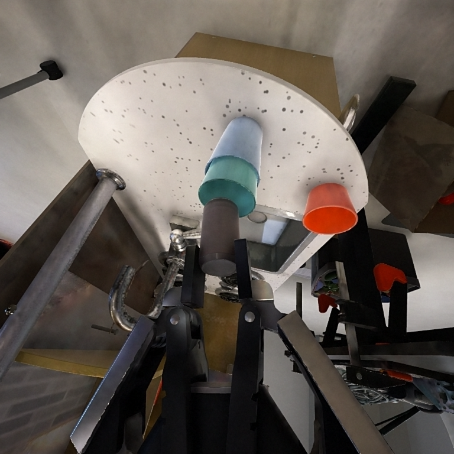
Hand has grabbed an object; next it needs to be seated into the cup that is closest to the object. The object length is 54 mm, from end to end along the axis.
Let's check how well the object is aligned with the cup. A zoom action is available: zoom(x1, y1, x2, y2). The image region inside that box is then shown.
zoom(180, 150, 310, 280)
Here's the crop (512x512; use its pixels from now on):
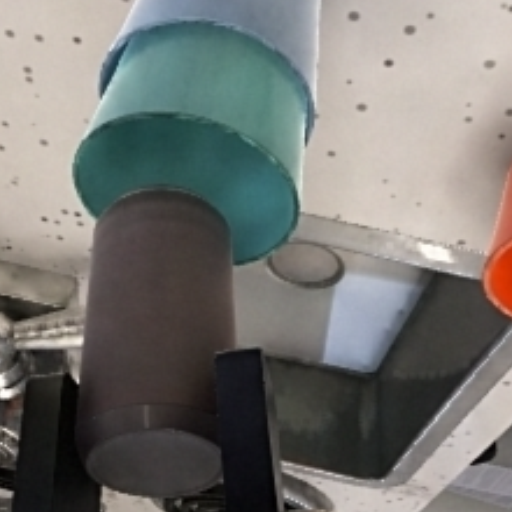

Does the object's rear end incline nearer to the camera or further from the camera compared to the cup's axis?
Nearer

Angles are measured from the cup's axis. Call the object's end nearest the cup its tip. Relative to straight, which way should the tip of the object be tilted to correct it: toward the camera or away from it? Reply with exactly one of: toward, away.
toward

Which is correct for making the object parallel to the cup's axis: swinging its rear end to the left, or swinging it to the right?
Left

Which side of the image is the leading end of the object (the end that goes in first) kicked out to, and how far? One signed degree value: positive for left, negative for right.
10.6°

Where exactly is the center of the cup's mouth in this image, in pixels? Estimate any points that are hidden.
(184, 197)

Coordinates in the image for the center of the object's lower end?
(162, 227)

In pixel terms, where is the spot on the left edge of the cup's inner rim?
(77, 167)

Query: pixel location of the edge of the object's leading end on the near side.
(172, 182)

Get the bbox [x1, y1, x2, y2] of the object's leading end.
[101, 181, 224, 267]

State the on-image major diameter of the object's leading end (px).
122 px

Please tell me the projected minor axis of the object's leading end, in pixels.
85 px

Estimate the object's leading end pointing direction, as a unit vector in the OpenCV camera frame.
[0.00, -0.78, 0.63]

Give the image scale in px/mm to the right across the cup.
4.8

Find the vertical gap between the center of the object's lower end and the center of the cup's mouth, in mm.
8 mm

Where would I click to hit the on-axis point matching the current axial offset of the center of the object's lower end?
(176, 227)

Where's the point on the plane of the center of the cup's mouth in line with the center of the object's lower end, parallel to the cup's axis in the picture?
(171, 197)

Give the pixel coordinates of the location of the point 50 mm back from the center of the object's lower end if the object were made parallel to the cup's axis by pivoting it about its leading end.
(97, 454)
